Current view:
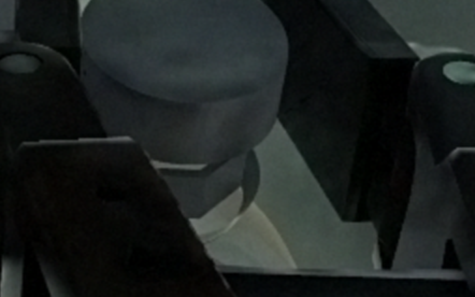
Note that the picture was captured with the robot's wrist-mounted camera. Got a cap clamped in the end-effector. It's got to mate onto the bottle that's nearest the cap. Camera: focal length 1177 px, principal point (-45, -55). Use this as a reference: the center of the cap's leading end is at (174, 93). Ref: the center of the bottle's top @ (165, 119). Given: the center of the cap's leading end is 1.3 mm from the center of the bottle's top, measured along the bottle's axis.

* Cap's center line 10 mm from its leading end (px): (182, 37)
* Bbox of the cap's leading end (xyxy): [73, 29, 277, 166]
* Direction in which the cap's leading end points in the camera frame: [0.01, 0.82, 0.58]
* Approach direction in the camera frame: [0.01, 0.82, 0.58]
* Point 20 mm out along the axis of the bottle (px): (180, 3)
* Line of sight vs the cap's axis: 48°
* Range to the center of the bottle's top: 16.4 cm
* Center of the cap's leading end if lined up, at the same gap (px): (166, 112)
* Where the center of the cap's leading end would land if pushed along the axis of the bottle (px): (173, 100)
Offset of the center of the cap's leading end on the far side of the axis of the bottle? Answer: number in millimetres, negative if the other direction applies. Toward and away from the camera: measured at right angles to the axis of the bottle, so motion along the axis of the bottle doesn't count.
+4.1
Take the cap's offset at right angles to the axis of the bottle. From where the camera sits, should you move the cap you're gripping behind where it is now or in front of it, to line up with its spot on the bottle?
In front
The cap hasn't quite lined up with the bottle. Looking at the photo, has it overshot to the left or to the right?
It has overshot to the right.
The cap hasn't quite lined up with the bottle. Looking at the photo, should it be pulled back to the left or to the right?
It should be pulled back to the left.
